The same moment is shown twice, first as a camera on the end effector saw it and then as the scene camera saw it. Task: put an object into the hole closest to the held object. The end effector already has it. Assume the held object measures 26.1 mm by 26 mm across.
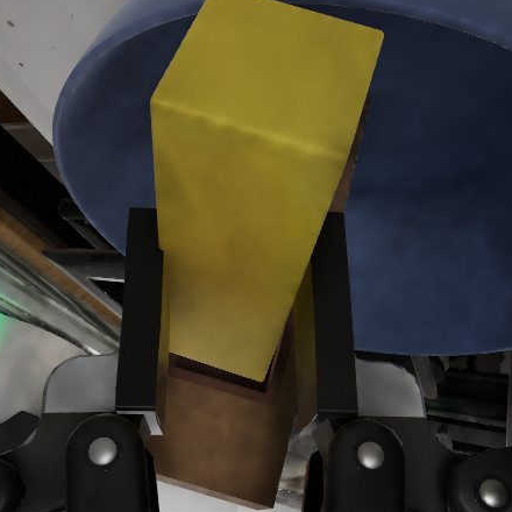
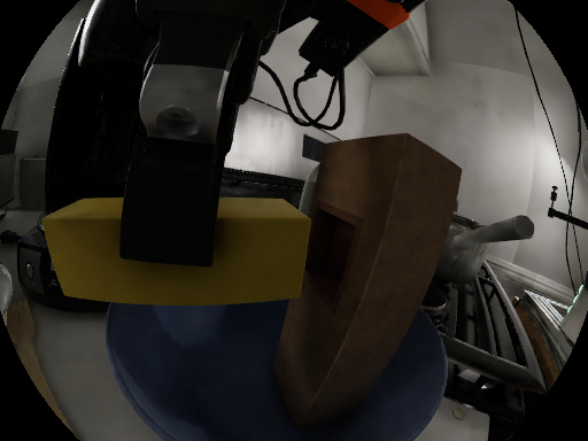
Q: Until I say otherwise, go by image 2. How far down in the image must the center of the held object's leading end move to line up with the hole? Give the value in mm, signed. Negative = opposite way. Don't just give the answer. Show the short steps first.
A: Leading end at (291, 244), hole at (325, 251)
Gap along the axis ≈ 14.8 mm
Pushed straight in, it lands at (329, 247)
Its miss has a component of 4.5 px up in the image
Scale that way ≈ 2.69 px/mm
Offset = 4.5 / 2.69 = 1.7 mm
Final answer: 1.7
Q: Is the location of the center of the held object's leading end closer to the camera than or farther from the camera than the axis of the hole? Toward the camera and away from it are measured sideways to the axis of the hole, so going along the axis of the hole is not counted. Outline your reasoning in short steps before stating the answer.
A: Image 2: leading end at (291, 244), hole at (325, 251)
Image 1: leading end at (229, 323), hole at (232, 334)
Let g be the gap along the axis, d the offset away from image 2's camera, and s the offset downward in image 2
s ≈ -1.7 mm
In image 2 it looks 11.7 mm out along the axis: 0.87 g + 0.5 d + 0.01 s = 11.7
In image 1 it looks -1.7 mm across the axis (right is positive): 0.95 d - 0.31 s = -1.7
Solving: g = 14.8 mm, d = -2.3 mm
Final answer: closer
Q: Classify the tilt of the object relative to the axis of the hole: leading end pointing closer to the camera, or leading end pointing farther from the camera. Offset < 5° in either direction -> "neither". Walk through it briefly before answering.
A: If it were straight, the object would be seen about 70° from end-on
It's seen about 70° from end-on
Its rear end leans 70 - 70 = 0°
Final answer: neither
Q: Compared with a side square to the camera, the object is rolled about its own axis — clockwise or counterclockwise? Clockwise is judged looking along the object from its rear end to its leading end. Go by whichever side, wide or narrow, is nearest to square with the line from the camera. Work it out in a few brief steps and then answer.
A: Across its leading end, its midline runs from (287, 277) to (295, 206)
Square to the camera, that would run from (293, 282) to (290, 206)
So it's rolled about 24° clockwise
Final answer: clockwise
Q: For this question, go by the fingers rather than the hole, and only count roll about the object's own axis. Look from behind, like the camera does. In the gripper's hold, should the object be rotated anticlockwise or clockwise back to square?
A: It should be rotated anticlockwise by 18 degrees.
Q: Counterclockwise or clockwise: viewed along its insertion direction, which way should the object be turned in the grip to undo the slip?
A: It should be turned counterclockwise in the grip.
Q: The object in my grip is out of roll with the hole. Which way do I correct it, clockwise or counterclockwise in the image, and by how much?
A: Counterclockwise, by 3°.
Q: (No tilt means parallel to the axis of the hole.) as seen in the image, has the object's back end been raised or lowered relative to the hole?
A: it's been lowered.
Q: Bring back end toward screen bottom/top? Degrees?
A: Toward screen top, 7°
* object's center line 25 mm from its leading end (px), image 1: (237, 274)
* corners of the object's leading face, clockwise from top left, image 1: (198, 268), (289, 297), (262, 383), (164, 351)
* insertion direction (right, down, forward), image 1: [-0.08, 0.34, 0.94]
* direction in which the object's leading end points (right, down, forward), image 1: [-0.09, 0.45, 0.89]
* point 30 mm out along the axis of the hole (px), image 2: (245, 245)
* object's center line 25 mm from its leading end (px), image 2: (215, 246)
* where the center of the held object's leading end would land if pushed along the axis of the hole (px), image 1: (225, 340)
